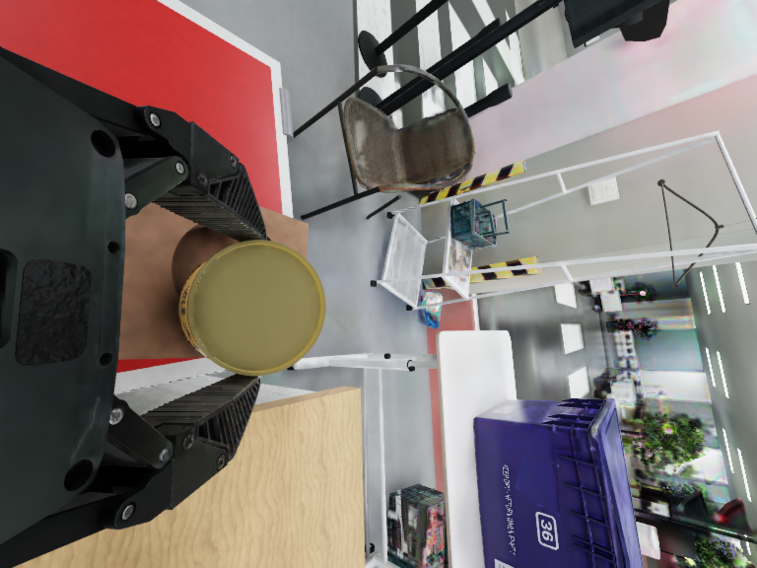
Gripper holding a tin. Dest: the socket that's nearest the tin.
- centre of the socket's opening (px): (236, 272)
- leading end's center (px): (245, 307)
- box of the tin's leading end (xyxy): [178, 250, 298, 365]
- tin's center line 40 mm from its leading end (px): (266, 306)
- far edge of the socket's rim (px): (283, 263)
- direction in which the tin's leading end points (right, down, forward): [-0.63, 0.07, 0.78]
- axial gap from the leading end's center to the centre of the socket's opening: 8.2 mm
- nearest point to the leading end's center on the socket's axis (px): (242, 271)
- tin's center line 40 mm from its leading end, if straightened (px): (279, 301)
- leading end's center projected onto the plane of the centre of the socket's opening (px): (239, 308)

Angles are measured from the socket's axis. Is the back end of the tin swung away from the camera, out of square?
No

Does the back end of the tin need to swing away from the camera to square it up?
Yes
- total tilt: 12°
